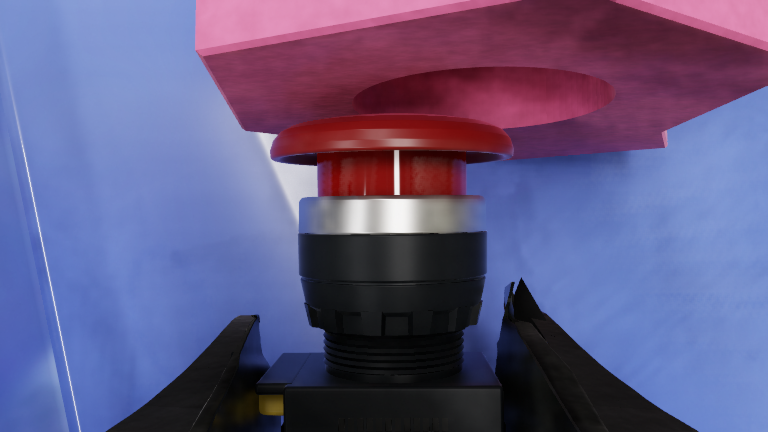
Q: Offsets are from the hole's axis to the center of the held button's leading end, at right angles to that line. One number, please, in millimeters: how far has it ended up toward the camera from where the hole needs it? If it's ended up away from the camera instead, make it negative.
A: +1.1 mm
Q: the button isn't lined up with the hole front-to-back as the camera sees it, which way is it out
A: forward, toward the camera
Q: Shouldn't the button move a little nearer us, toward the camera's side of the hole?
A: No
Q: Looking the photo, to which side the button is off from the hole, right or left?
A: Left
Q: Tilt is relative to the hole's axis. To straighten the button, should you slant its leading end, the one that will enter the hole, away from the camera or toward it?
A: away
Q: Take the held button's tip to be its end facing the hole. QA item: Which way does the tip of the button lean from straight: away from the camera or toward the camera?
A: The tip leans 5° toward the camera.
